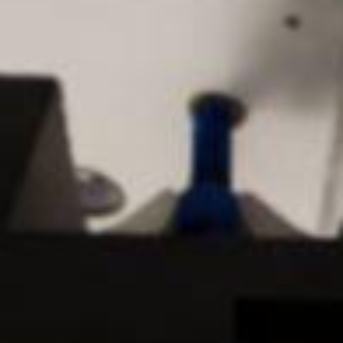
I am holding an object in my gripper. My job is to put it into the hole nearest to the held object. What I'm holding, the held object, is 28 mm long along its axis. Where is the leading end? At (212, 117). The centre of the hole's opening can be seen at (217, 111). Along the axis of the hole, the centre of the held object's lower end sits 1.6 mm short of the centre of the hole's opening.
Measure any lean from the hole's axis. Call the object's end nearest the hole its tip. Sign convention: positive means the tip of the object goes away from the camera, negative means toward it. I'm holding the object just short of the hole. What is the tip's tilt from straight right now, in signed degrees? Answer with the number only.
9
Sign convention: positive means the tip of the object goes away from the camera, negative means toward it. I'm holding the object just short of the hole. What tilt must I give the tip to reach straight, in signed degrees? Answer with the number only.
-9
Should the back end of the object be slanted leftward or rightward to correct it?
It should be slanted leftward.
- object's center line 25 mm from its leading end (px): (207, 229)
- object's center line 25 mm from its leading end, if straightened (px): (192, 241)
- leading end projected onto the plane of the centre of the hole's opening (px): (213, 110)
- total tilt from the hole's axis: 11°
